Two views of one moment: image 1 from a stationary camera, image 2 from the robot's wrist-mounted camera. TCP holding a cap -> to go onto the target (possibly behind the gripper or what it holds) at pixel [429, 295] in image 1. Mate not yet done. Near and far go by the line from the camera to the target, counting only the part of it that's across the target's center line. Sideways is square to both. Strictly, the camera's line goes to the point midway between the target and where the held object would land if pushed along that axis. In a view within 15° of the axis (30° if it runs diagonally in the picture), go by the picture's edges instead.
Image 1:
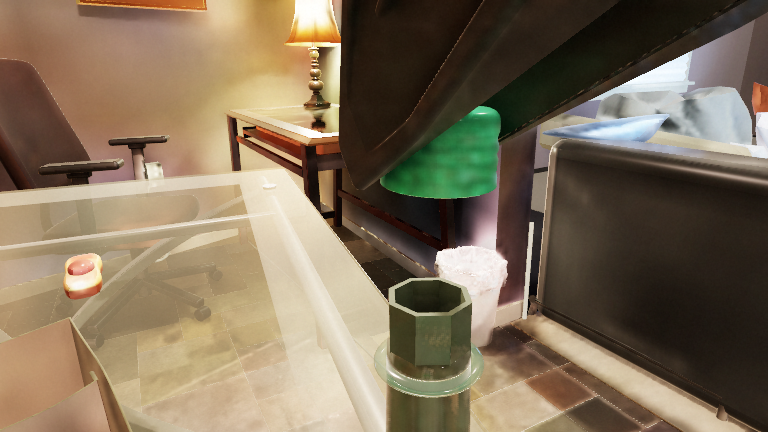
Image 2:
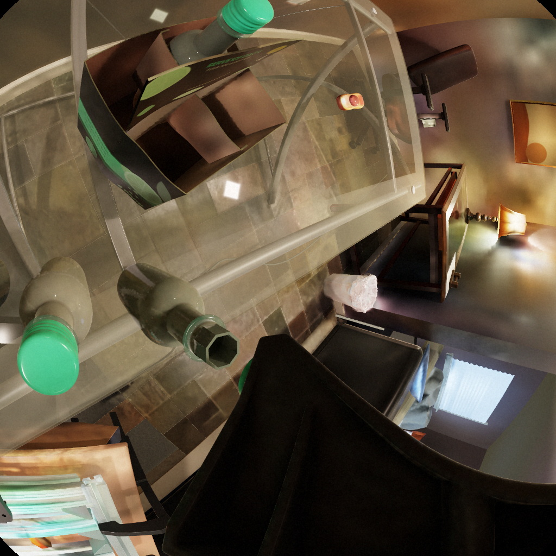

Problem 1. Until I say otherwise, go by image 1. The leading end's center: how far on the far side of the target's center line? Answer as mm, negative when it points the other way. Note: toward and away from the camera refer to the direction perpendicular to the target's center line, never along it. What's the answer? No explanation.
+3
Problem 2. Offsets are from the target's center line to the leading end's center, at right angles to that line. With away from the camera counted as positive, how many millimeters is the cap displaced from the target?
3 mm
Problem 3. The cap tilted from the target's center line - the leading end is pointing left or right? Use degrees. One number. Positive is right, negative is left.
-1
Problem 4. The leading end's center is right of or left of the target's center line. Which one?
Right
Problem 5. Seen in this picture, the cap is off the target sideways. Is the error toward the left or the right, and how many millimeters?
Toward the right, 2 mm
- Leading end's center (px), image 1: x=437, y=183
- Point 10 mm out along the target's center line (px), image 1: x=429, y=255
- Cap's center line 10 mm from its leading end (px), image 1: x=439, y=138
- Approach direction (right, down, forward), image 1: [0.02, 0.95, 0.31]
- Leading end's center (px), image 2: x=262, y=376
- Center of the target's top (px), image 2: x=223, y=351
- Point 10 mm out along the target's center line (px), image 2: x=235, y=359
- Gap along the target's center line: 26 mm
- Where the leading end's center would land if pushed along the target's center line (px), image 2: x=227, y=353
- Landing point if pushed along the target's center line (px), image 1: x=435, y=290
